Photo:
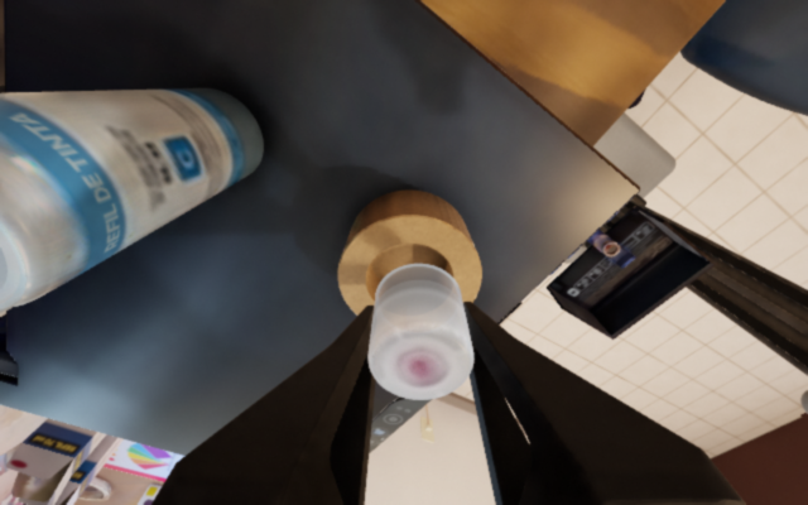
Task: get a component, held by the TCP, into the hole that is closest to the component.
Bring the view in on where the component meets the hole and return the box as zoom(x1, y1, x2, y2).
zoom(340, 220, 540, 420)
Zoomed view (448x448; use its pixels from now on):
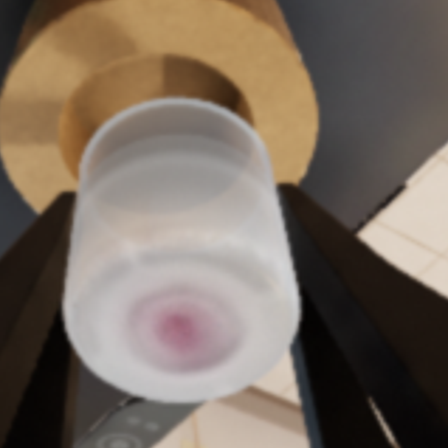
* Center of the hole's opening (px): (156, 139)
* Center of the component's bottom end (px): (175, 181)
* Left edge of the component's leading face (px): (79, 184)
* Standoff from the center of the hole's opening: 13 mm
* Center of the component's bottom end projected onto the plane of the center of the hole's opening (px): (172, 140)
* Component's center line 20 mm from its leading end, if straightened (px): (180, 262)
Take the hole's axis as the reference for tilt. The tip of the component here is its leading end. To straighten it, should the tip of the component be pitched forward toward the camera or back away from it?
The tip should be pitched forward toward the camera.
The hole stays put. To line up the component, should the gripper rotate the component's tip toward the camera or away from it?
Rotate the tip 4.0° toward the camera.
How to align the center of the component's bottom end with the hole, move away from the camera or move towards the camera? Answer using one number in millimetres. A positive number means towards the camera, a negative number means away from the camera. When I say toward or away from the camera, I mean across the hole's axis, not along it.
0
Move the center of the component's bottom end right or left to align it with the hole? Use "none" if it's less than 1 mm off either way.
Left
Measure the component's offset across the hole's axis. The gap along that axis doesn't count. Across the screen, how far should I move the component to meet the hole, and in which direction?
3 mm to the left
